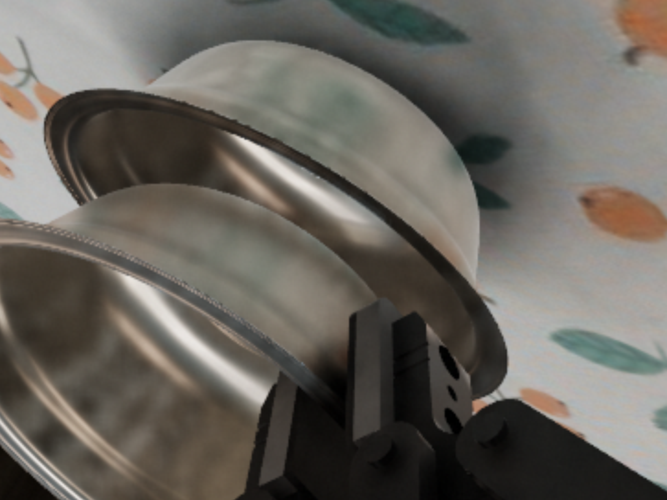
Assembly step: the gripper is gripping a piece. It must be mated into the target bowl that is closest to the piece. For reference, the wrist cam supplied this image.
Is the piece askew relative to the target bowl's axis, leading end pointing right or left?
Right

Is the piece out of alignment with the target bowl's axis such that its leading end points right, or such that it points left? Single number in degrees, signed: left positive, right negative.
-4

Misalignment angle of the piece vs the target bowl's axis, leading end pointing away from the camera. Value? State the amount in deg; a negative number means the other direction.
13

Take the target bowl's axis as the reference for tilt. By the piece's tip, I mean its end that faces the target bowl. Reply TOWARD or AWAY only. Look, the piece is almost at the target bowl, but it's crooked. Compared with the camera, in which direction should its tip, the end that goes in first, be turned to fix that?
TOWARD

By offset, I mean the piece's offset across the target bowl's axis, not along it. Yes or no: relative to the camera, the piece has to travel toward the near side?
No

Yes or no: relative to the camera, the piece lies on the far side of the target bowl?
No
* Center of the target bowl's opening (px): (263, 262)
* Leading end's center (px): (260, 301)
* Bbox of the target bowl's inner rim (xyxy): [66, 110, 478, 388]
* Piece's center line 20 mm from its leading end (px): (217, 364)
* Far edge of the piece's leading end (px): (223, 360)
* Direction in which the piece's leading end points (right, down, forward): [0.47, -0.62, 0.63]
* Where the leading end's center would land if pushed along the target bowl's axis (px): (288, 252)
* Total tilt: 13°
